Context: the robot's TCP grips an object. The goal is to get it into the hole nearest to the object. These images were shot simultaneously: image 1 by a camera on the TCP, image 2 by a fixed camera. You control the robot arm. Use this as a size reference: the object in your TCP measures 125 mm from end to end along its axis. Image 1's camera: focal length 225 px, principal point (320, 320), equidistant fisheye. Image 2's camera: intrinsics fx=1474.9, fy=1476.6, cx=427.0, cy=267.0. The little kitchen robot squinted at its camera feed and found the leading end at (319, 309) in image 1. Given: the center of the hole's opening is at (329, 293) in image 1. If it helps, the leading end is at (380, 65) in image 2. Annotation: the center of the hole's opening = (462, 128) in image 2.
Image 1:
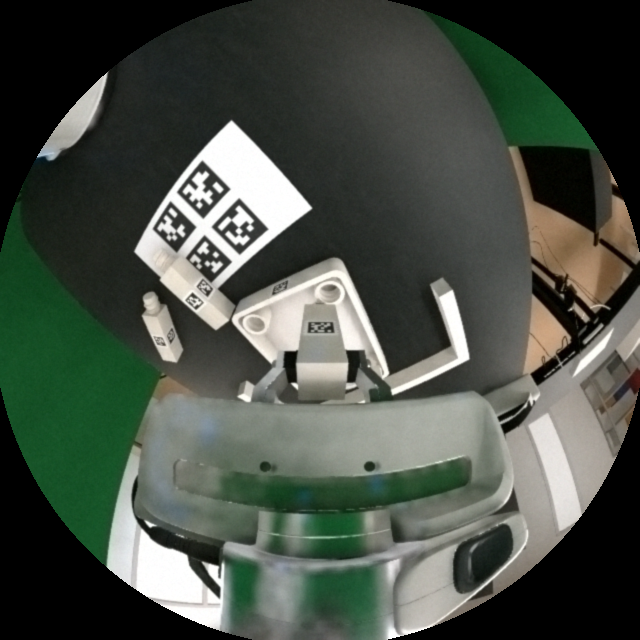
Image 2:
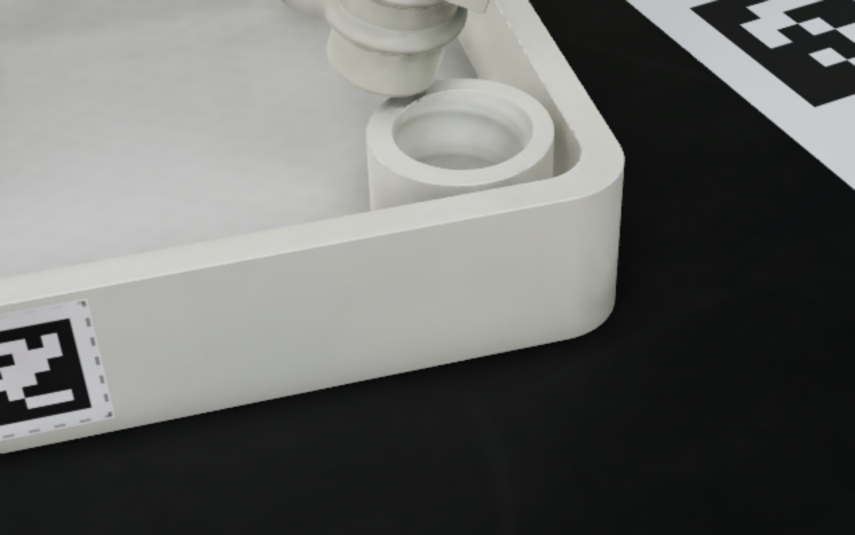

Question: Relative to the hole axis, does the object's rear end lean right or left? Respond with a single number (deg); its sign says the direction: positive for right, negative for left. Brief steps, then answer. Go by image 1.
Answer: Leading end at (319, 309)
50 mm back along its center line: (320, 328)
If it were straight, that would be at (320, 341)
The difference has a component of 0.8 px right
At about 1.09 px/mm, that's 0.8 / 1.09 = 0.7 mm
Its rear end leans asin(0.7 / 50) = 1° that way, so its leading end points left
=> +1
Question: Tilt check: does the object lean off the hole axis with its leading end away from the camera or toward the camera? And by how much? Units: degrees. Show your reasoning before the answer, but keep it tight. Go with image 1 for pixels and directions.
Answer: If it were straight, the object would be seen about 37° from end-on
It's seen about 21° from end-on
Its rear end leans 37 - 21 = 16° toward the camera, so its leading end points away from the camera
=> Away, 16°
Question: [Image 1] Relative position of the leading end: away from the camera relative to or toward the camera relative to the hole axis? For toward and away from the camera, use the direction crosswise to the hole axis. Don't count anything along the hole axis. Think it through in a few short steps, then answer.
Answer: Image 1: leading end at (319, 309), hole at (329, 293)
Image 2: leading end at (380, 65), hole at (462, 128)
Let g be the gap along the axis, d the offset away from image 1's camera, and s the offset to the right in image 1
s ≈ -11.6 mm
In image 1 it looks 15.7 mm out along the axis: 0.55 g + 0.83 d + 0.04 s = 15.7
In image 2 it looks 11.7 mm out along the axis: 0.83 g + 0.07 d - 0.56 s = 11.7
Solving: g = 4.9 mm, d = 16.2 mm
=> Away
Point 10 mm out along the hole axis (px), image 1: (330, 299)
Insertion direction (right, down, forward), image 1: [-0.01, -0.64, 0.76]
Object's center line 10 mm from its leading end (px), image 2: (393, 19)
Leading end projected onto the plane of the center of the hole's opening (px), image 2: (381, 87)
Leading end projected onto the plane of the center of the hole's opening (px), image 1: (319, 306)
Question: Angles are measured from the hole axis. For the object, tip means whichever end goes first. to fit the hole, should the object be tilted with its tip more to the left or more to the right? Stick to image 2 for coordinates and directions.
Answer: right
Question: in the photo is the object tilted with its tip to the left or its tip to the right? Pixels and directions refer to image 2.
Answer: left
